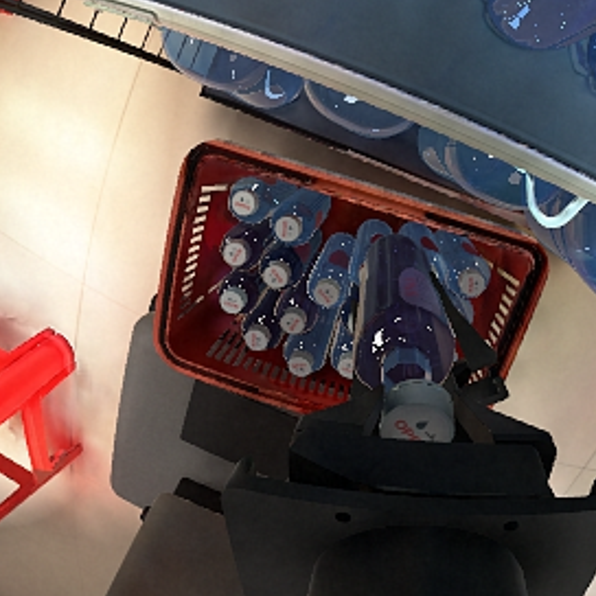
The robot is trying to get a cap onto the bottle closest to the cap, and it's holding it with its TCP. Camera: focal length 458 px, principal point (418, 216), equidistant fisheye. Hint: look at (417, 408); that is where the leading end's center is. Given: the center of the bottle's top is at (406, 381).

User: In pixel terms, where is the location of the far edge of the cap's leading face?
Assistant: (420, 435)
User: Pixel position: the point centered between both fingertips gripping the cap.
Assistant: (418, 399)
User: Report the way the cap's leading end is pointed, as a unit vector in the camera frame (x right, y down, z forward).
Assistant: [0.01, -0.17, 0.99]
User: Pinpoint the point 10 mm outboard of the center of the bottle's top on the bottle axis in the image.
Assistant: (407, 391)
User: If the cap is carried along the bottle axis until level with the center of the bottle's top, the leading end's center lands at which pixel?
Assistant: (413, 376)
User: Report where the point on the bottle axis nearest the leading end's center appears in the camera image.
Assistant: (410, 413)
